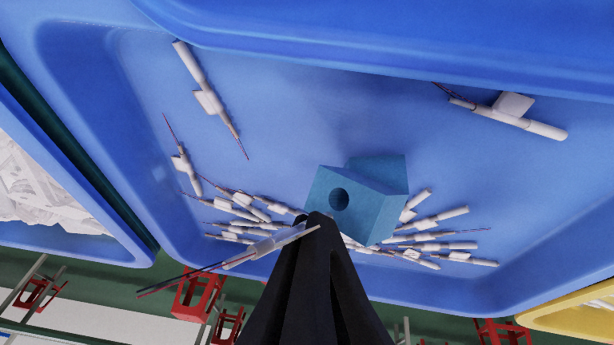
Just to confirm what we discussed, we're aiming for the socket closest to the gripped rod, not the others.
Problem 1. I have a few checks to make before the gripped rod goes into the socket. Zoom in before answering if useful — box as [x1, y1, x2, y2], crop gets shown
[270, 170, 370, 270]
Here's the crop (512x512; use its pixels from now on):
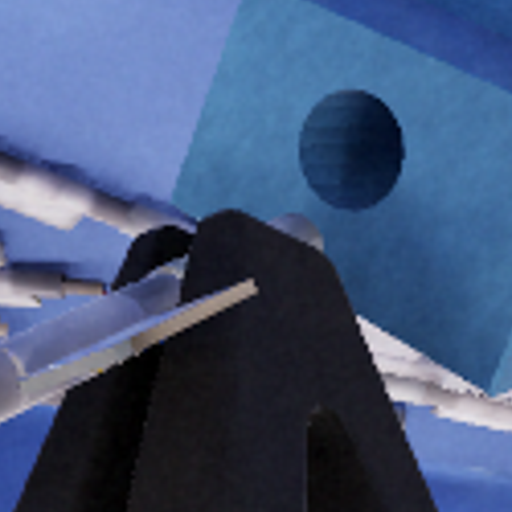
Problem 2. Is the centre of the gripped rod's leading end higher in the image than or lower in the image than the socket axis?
Lower
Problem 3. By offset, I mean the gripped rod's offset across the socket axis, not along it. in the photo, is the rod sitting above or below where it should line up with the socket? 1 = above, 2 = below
2
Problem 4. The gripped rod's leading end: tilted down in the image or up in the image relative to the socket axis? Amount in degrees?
8 deg up
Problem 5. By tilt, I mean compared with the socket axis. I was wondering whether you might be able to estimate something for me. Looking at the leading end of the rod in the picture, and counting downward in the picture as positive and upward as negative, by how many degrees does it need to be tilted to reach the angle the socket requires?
+8°
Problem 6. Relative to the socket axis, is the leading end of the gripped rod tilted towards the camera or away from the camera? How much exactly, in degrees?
3 deg away
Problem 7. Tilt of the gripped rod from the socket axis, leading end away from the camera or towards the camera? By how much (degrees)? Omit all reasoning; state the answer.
3 deg away
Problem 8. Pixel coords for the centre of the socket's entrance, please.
(350, 149)
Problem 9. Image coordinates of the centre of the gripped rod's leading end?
(297, 242)
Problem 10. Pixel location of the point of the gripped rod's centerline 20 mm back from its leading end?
(171, 300)
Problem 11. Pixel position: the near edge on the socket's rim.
(404, 143)
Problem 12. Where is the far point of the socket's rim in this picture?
(298, 156)
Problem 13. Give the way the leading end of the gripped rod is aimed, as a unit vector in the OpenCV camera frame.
[0.53, -0.07, 0.85]
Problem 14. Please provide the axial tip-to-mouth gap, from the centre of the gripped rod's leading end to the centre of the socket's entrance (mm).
9.1
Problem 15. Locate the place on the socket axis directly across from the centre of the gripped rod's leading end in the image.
(297, 152)
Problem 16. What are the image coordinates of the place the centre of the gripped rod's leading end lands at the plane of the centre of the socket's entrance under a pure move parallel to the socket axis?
(349, 234)
